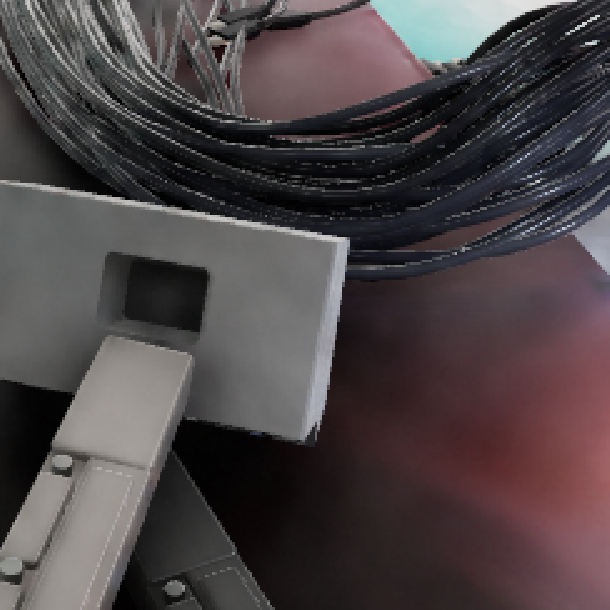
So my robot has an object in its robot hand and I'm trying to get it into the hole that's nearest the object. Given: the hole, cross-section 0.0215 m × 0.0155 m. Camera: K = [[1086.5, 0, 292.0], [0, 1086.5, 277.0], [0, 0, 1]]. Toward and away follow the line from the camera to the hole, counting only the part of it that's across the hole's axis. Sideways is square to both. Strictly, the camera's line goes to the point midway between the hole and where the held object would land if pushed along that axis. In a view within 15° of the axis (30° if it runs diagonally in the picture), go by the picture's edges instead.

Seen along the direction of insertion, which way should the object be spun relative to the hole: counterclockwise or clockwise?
It should be spun counterclockwise.
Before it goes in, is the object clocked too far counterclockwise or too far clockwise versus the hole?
clockwise
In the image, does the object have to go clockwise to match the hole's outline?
No.
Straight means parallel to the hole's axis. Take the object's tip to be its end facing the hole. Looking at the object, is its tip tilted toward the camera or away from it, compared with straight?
toward
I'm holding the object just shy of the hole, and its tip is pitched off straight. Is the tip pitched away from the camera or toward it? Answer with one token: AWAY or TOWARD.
TOWARD
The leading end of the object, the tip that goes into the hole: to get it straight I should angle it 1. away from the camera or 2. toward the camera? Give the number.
1
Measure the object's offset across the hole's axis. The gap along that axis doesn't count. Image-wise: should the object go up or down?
Up
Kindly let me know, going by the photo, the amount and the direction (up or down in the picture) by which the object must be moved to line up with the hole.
Up, 12 mm
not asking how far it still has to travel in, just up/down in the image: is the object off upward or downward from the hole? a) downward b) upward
a
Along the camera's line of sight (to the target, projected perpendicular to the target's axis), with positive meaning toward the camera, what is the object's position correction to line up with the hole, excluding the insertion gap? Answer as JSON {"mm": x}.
{"mm": 5}
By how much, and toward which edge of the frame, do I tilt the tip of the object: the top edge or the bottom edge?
26° toward the bottom edge
